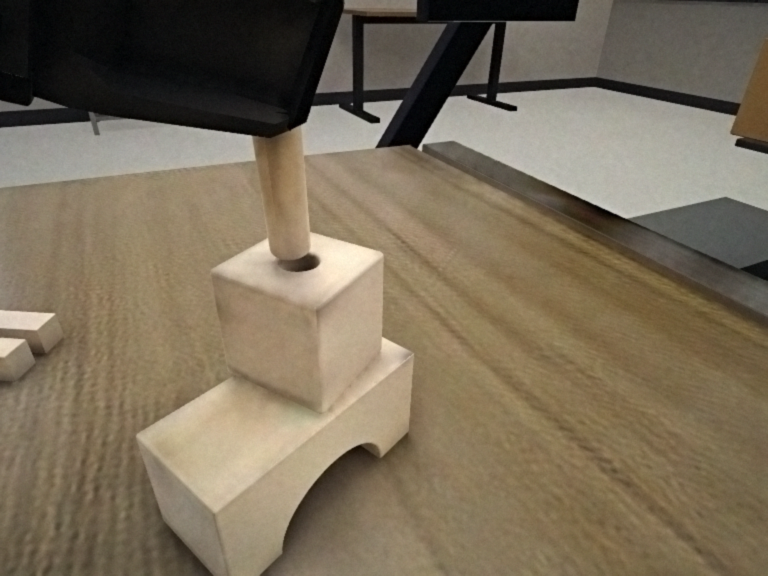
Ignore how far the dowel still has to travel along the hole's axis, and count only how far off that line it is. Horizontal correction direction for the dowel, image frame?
right
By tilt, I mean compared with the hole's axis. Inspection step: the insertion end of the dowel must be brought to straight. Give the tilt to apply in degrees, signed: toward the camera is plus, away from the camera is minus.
14°
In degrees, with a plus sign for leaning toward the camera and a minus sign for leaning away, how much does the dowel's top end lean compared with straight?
+14°
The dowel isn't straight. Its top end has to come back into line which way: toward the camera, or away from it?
away
